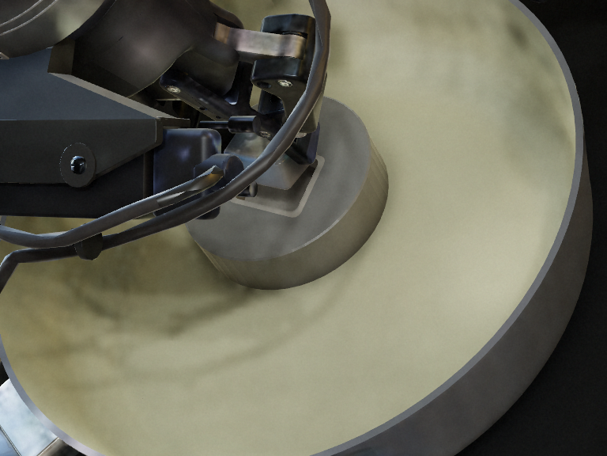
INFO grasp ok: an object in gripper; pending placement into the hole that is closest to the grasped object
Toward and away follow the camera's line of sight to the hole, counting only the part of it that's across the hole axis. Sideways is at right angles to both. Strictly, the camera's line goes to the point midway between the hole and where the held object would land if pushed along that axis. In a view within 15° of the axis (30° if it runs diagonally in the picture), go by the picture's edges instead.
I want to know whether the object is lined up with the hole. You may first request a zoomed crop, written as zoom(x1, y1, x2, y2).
zoom(200, 90, 340, 230)
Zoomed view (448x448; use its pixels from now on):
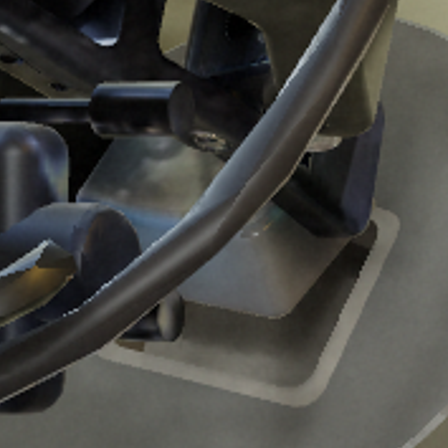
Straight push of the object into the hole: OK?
No. Tilt the object's top 13 degrees left and 12 degrees toward the camera, pivoting on its leading end. Shift the object 2.2 mm left and 1.9 mm away from the camera. Then push it straight in.
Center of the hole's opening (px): (235, 266)
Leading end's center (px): (232, 234)
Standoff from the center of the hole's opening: 8.0 mm
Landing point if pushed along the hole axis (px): (253, 266)
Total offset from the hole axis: 2.9 mm
